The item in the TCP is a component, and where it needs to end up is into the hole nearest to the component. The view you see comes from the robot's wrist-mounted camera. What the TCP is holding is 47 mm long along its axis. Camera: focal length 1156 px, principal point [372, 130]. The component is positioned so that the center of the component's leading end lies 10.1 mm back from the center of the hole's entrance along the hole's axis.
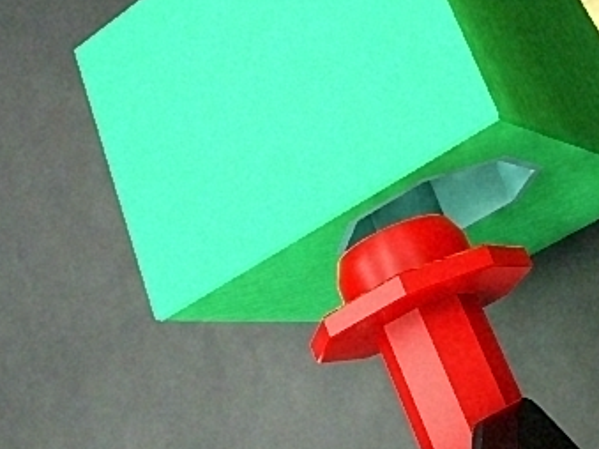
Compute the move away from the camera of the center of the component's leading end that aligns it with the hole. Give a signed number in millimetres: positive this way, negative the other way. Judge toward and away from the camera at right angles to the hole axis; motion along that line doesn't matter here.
28.6
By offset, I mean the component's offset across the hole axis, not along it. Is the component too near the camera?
Yes
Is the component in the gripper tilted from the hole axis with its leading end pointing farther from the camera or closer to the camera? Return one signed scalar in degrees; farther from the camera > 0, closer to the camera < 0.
-1.4
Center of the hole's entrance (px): [439, 210]
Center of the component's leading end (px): [393, 241]
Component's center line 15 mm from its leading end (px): [439, 347]
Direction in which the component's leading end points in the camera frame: [-0.38, -0.86, 0.34]
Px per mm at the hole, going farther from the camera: 1.8
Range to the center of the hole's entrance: 18.2 cm
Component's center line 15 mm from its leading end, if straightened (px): [435, 348]
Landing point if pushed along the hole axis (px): [366, 173]
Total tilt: 2.2°
